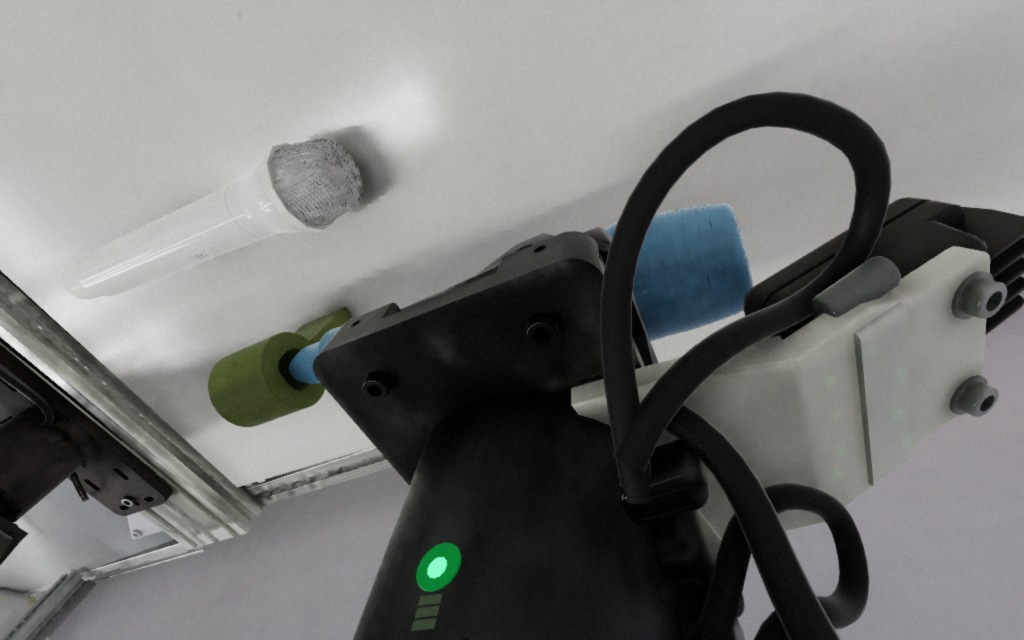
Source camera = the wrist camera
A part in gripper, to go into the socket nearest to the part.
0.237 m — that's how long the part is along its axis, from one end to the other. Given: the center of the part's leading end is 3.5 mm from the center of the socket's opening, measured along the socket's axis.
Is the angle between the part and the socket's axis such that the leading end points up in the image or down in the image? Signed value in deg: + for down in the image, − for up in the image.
-4.8
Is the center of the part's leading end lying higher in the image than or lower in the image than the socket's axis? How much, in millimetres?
0 mm
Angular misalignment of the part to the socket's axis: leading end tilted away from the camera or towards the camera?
Away
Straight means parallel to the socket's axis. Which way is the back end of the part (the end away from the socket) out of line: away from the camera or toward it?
Toward it
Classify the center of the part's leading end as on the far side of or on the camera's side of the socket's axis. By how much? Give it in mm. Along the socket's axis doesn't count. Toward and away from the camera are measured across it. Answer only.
0 mm
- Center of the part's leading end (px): (301, 367)
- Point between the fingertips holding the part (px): (555, 287)
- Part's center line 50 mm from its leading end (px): (359, 352)
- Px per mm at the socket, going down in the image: 1.7
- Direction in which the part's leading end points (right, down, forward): [-0.86, 0.21, 0.47]
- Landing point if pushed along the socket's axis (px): (297, 368)
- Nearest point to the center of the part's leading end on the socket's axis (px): (301, 367)
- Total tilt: 13.1 deg
